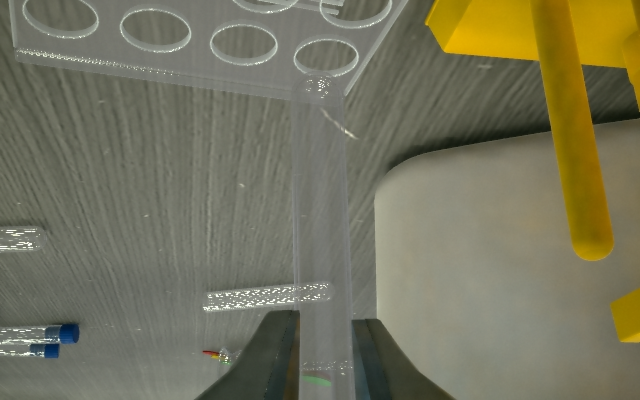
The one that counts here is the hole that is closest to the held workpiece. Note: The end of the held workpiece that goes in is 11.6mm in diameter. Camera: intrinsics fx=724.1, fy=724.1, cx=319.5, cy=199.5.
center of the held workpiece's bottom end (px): [316, 72]
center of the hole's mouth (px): [326, 59]
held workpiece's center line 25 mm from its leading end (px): [319, 182]
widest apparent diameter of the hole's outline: 61 px
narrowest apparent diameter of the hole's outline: 36 px
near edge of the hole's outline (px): [325, 40]
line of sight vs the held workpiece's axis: 66°
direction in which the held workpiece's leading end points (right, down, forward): [-0.03, -0.97, 0.24]
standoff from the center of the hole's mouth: 3.4 mm
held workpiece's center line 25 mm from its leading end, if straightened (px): [319, 174]
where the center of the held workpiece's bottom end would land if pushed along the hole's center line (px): [315, 60]

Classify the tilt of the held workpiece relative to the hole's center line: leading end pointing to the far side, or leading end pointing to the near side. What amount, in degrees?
10° to the near side

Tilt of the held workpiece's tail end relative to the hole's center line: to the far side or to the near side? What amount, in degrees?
10° to the far side

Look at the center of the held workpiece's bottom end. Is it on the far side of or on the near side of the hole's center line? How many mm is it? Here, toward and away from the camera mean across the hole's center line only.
0.1 mm to the far side

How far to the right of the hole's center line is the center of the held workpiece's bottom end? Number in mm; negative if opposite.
-2.3

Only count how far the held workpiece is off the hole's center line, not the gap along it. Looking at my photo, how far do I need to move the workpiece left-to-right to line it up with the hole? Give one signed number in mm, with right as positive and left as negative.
+2.3 mm
